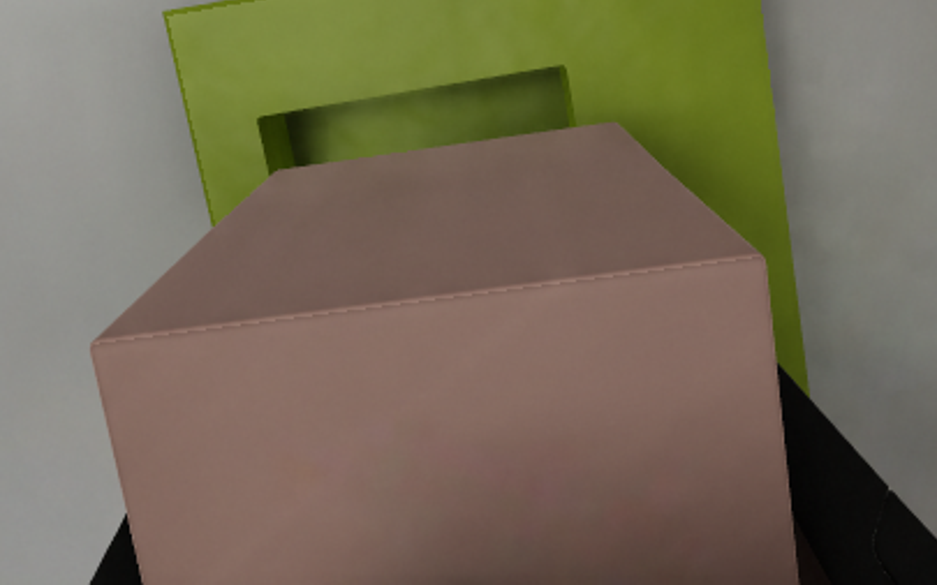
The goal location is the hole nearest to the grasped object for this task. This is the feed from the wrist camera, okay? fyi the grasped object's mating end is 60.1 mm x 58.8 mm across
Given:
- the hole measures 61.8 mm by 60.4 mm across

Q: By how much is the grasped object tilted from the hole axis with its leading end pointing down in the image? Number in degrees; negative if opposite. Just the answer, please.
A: 1
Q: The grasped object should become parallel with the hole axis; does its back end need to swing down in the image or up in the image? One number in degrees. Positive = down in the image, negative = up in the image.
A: 1
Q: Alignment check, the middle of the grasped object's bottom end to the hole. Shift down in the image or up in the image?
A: Up
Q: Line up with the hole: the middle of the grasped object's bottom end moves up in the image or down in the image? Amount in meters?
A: Up, 0.005 m
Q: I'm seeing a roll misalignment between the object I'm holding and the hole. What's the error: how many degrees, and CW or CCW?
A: 2° CW
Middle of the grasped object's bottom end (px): (471,307)
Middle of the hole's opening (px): (439,238)
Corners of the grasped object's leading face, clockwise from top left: (274,169), (619,120), (658,437), (330,485)
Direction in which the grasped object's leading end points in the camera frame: [-0.04, -0.18, 0.98]
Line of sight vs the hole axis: 13°
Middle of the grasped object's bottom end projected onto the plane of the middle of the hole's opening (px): (473,264)
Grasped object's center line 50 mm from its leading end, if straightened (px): (467,412)
